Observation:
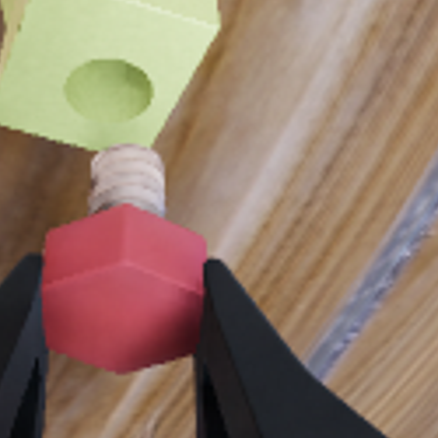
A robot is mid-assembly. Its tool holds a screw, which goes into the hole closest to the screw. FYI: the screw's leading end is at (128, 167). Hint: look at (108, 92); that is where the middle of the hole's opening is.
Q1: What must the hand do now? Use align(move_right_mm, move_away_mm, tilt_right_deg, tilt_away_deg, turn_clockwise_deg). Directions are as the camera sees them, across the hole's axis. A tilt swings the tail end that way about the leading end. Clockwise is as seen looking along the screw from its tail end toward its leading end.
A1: align(-4.0, 0.4, 0, 8, 0)
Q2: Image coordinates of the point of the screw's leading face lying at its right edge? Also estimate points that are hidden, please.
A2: (164, 168)
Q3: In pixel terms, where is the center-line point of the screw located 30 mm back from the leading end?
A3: (123, 307)
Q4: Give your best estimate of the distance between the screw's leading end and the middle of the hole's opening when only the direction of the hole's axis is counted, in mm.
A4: 18.6 mm
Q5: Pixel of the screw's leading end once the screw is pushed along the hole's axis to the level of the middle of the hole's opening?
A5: (130, 91)
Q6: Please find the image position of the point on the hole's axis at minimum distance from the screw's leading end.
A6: (104, 167)
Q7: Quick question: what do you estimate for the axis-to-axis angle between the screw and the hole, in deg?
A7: 8.1°
